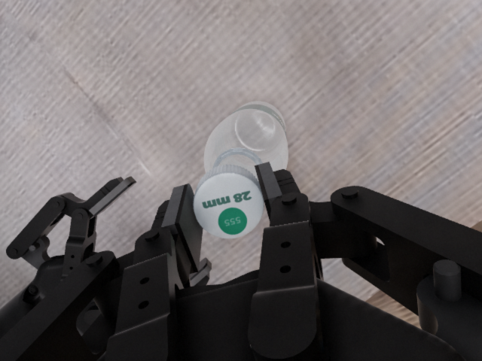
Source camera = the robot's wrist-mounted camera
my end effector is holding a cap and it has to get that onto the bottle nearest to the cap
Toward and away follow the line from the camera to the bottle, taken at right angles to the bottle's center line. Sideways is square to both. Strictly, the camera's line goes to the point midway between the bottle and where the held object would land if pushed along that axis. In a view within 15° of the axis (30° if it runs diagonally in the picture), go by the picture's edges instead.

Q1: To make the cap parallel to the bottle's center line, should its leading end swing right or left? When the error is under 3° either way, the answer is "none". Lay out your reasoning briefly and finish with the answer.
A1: Leading end at [229, 197]
10 mm back along its center line: [228, 203]
If it were straight, that would be at [225, 203]
The difference has a component of 2.5 px right
At about 2.32 px/mm, that's 2.5 / 2.32 = 1.1 mm
Its rear end leans asin(1.1 / 10) = 6° that way, so its leading end points left
So: Right
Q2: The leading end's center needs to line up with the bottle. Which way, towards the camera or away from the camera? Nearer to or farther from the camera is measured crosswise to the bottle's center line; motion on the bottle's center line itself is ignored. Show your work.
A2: Leading end at [229, 197], bottle at [235, 182]
Gap along the axis ≈ 34.2 mm
Pushed straight on, it lands at [237, 179]
Its miss has a component of 3.7 px towards the camera
Scale that way ≈ 1.74 px/mm
Offset = 3.7 / 1.74 = 2.1 mm
So: Away
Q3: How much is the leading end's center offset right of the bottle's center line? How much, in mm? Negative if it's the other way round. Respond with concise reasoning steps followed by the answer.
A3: Leading end at [229, 197], bottle at [235, 182]
Gap along the axis ≈ 34.2 mm
Pushed straight on, it lands at [237, 179]
Its miss has a component of 0.8 px right
Scale that way ≈ 1.81 px/mm
Offset = 0.8 / 1.81 = 0.4 mm
So: 0.4
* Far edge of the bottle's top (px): [225, 202]
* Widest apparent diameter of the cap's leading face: 67 px
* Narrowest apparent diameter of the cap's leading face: 64 px
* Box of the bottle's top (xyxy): [212, 158, 258, 204]
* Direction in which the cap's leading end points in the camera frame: [-0.01, -0.24, 0.97]
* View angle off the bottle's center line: 16°
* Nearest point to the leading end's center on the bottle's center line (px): [226, 200]
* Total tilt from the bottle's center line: 7°
